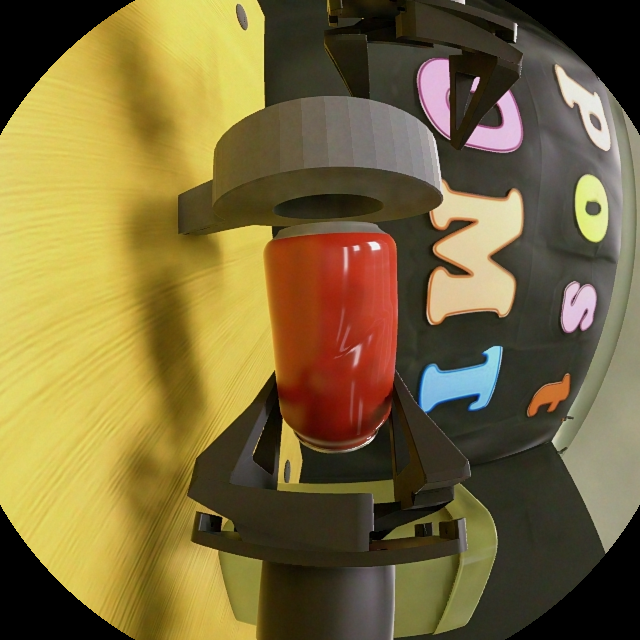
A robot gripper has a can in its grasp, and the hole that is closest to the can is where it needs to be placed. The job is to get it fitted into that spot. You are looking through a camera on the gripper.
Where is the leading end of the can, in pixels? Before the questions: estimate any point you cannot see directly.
[328, 226]
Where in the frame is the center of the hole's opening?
[328, 208]
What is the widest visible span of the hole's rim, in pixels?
112
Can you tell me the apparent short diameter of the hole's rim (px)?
25
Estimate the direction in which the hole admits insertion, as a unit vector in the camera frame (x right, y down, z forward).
[-0.05, -0.98, -0.21]
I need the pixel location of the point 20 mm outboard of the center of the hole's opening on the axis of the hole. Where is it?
[330, 239]
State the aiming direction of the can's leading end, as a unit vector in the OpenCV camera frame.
[-0.05, -0.97, -0.26]
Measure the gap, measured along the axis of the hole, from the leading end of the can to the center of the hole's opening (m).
0.017
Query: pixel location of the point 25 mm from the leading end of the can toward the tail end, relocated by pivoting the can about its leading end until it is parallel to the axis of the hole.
[330, 276]
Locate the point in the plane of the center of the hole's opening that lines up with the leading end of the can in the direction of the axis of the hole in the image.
[326, 194]
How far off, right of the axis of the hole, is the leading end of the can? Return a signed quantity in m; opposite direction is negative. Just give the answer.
-0.001
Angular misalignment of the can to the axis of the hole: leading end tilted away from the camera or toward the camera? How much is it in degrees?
3° toward
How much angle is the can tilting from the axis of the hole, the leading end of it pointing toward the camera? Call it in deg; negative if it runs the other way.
3
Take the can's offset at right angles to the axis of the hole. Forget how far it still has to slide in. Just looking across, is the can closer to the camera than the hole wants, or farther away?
closer
